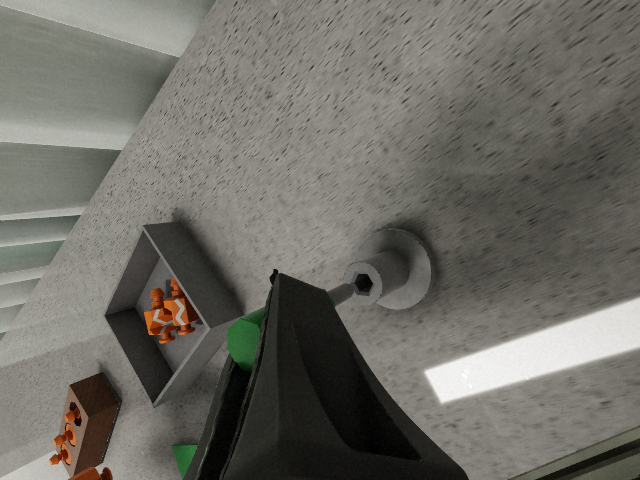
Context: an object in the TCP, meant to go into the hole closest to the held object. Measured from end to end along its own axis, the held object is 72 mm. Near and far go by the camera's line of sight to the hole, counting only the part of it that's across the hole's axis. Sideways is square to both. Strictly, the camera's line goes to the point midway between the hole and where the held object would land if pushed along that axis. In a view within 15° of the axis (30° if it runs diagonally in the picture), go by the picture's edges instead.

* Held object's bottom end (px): (352, 287)
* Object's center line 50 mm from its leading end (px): (289, 322)
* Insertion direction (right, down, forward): [0.57, -0.13, 0.81]
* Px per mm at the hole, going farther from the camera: 1.7
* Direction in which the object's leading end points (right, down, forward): [0.50, -0.14, 0.85]
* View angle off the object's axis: 29.6°
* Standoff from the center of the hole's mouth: 14.4 mm
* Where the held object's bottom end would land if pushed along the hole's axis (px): (367, 280)

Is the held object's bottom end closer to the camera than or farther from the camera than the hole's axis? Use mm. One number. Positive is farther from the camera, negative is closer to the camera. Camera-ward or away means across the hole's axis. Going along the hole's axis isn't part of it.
-3.7

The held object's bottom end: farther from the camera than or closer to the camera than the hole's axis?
Closer

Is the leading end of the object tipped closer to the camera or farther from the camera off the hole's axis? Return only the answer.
Farther

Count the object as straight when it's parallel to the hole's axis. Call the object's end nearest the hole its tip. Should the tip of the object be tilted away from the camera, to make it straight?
No

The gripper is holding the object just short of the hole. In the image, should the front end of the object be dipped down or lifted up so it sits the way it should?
down
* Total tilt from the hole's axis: 4.8°
